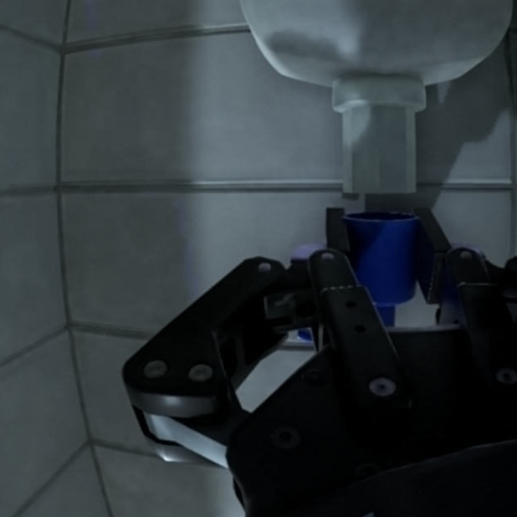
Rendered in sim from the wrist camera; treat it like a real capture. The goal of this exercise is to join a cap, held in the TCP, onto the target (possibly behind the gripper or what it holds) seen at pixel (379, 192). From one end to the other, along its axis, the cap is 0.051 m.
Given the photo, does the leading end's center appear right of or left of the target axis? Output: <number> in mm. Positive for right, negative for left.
0.3
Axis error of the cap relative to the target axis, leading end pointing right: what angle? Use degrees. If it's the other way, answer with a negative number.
1
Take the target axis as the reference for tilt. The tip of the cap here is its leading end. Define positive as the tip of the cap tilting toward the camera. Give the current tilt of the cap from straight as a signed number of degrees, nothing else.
2
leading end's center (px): (380, 216)
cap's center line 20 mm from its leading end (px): (379, 267)
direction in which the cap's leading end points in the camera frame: [0.00, -1.00, -0.08]
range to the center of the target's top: 15.5 cm
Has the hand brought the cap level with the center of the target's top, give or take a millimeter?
no
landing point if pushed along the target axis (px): (380, 191)
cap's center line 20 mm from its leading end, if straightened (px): (379, 268)
